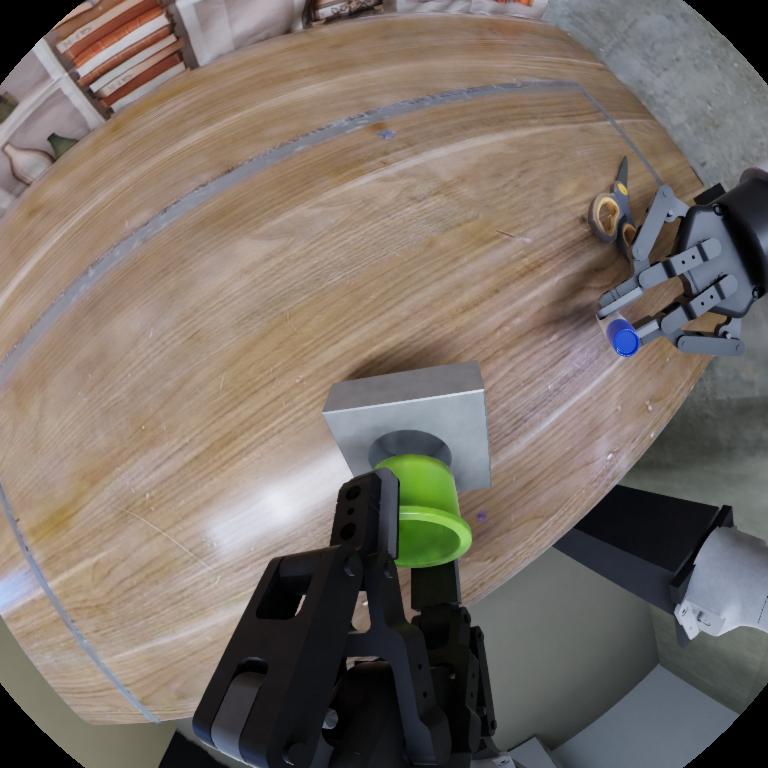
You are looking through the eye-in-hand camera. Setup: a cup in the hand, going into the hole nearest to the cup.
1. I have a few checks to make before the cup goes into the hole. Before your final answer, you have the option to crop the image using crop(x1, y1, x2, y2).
crop(320, 370, 530, 580)
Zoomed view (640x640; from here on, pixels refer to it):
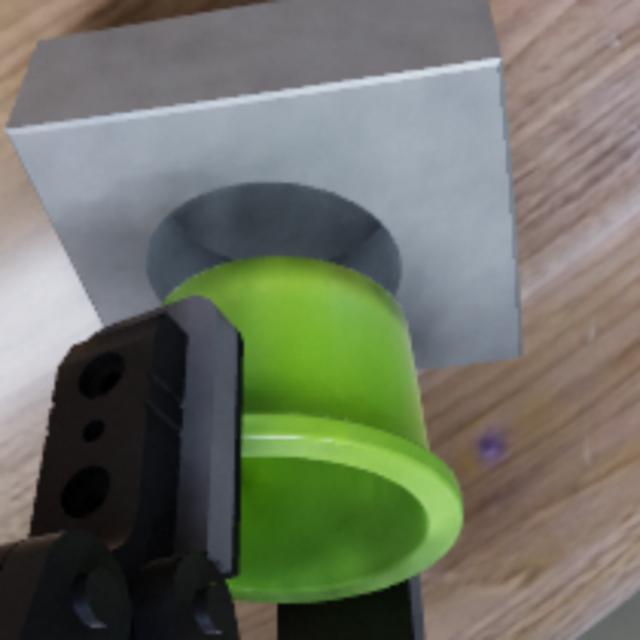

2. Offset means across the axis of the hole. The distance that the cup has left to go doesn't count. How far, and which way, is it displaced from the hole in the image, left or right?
1.9 mm right

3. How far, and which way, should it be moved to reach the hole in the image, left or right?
1.9 mm left

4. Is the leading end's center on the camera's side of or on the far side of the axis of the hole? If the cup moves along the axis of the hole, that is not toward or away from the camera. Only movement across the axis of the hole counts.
Camera's side
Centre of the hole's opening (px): [273, 273]
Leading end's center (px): [280, 338]
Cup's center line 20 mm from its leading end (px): [277, 444]
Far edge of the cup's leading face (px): [276, 408]
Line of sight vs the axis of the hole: 49 degrees
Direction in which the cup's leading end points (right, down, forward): [0.08, -0.58, 0.81]

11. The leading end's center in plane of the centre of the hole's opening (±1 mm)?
No
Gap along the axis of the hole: 16.1 mm
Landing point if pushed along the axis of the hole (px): [284, 263]
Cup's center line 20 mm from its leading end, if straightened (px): [274, 445]
